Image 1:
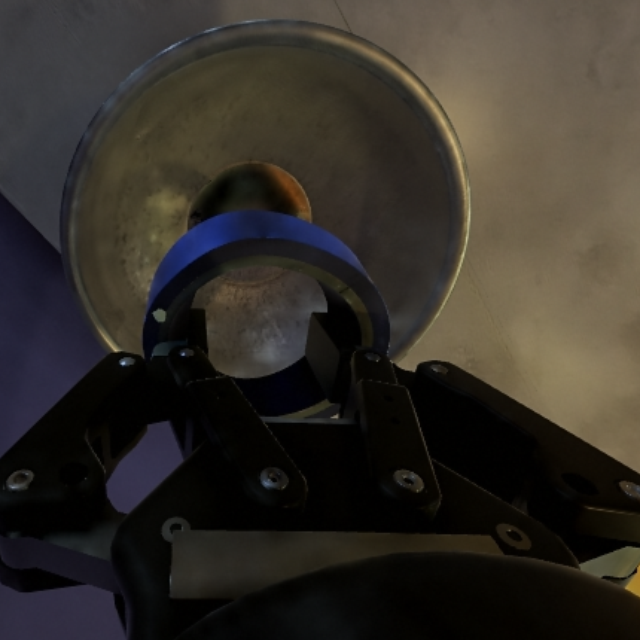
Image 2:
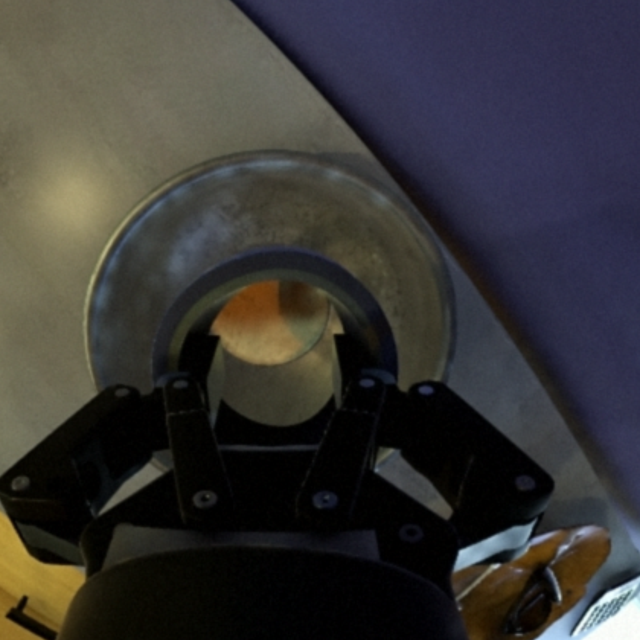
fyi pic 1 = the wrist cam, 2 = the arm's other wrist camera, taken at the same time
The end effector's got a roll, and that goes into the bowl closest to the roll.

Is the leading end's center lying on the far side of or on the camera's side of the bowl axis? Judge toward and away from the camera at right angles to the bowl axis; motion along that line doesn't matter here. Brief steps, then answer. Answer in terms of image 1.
Image 1: leading end at x=256, y=317, bowl at x=254, y=267
Image 2: leading end at x=277, y=360, bowl at x=274, y=352
Let g be the gap along the axis, d the offset away from image 1's camera, and s the offset to the right in image 1
s ≈ -2.3 mm
In image 1 it looks 21.6 mm out along the axis: 0.37 g + 0.93 d + 0.01 s = 21.6
In image 2 it looks 3.4 mm out along the axis: 0.38 g - 0.91 d + 0.14 s = 3.4
Solving: g = 33.5 mm, d = 9.9 mm
Answer: Far side
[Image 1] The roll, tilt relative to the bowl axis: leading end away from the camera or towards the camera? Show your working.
If it were straight, the roll would be seen about 29° from end-on
It's seen about 34° from end-on
Its rear end leans 34 - 29 = 5° away from the camera, so its leading end points towards the camera
Answer: Towards
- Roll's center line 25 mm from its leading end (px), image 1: x=260, y=352
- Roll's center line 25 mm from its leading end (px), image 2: x=279, y=381
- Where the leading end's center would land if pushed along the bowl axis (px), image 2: x=273, y=333
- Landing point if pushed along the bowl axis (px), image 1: x=252, y=286
